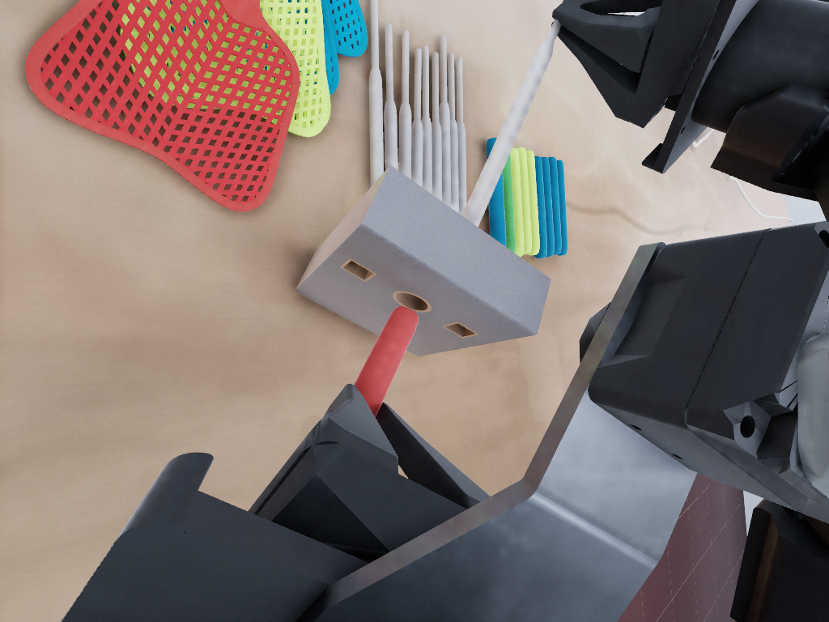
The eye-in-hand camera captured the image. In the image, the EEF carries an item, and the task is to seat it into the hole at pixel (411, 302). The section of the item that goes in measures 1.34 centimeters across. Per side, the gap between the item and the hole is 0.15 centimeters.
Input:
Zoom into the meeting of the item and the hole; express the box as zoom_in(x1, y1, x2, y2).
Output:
zoom_in(330, 220, 510, 400)
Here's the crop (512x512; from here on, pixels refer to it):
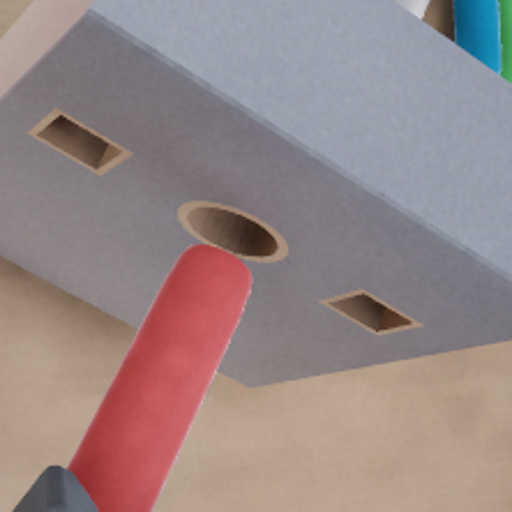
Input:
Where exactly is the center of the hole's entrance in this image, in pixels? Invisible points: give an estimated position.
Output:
[232, 232]
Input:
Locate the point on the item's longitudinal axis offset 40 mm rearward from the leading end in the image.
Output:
[107, 493]
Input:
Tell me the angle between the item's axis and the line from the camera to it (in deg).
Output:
66 degrees
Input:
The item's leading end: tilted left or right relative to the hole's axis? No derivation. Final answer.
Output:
right
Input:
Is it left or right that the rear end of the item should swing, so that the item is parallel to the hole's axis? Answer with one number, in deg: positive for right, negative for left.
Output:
4
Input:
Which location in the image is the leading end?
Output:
[219, 263]
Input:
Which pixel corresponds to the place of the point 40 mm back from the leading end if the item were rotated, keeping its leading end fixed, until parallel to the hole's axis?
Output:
[124, 503]
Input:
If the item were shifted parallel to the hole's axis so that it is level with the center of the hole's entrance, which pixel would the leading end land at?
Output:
[242, 207]
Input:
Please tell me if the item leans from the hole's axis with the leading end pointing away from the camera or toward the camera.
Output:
away
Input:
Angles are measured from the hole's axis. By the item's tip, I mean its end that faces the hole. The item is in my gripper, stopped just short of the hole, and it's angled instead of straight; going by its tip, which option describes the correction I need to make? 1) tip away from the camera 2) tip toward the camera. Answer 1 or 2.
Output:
2
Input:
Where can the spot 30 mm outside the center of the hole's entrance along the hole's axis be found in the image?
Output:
[168, 393]
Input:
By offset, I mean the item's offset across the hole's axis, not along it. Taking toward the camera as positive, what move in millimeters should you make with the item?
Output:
-11.3 mm
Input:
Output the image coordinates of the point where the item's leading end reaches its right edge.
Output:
[254, 279]
